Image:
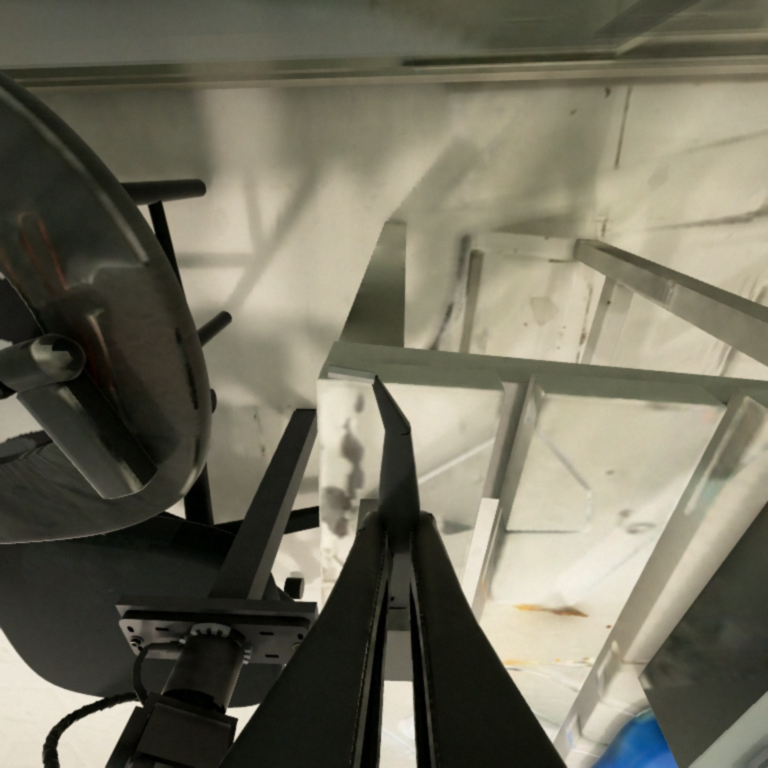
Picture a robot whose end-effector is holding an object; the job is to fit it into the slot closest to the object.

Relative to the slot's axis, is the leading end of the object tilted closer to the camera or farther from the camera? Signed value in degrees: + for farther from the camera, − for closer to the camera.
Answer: 17
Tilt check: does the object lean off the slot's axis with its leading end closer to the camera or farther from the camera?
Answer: farther
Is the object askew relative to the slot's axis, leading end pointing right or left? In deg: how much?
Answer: right, 1 degree
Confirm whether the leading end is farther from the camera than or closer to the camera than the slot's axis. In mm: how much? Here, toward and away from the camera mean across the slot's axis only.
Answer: closer, 1.8 mm
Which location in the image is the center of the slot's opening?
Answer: (392, 604)
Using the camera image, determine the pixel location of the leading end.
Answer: (399, 604)
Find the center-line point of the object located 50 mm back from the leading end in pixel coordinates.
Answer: (398, 532)
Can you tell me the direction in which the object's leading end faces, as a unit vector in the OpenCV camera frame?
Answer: [0.04, 0.71, 0.70]
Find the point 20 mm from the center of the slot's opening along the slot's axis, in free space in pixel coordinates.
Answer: (391, 562)
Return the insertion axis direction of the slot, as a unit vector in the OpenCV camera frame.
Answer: [0.02, 0.88, 0.47]
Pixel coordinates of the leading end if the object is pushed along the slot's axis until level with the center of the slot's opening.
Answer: (400, 609)
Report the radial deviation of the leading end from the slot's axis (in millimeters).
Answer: 3.0 mm
